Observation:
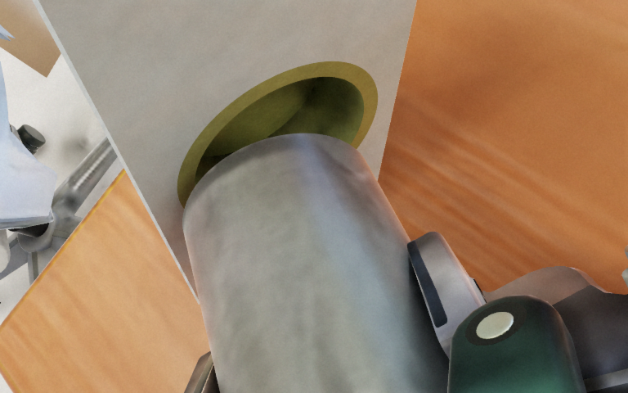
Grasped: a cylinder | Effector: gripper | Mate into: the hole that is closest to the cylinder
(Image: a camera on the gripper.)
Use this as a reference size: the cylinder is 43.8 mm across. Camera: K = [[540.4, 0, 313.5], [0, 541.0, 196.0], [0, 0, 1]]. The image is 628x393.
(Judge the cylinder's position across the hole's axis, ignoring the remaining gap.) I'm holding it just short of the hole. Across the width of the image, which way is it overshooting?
To the left.
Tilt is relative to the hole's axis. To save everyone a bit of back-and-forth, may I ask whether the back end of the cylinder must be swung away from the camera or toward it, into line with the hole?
Away
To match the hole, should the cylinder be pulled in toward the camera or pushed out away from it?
Pulled in
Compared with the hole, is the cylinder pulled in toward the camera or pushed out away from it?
Pushed out
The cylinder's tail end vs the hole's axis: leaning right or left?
left
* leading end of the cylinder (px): [281, 209]
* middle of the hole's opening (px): [283, 151]
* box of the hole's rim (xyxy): [195, 76, 363, 213]
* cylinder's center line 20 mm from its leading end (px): [308, 280]
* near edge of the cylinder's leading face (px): [241, 147]
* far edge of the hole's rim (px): [305, 188]
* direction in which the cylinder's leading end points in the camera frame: [-0.32, -0.70, 0.64]
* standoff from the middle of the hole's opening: 11 mm
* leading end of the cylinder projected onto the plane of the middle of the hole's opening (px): [257, 172]
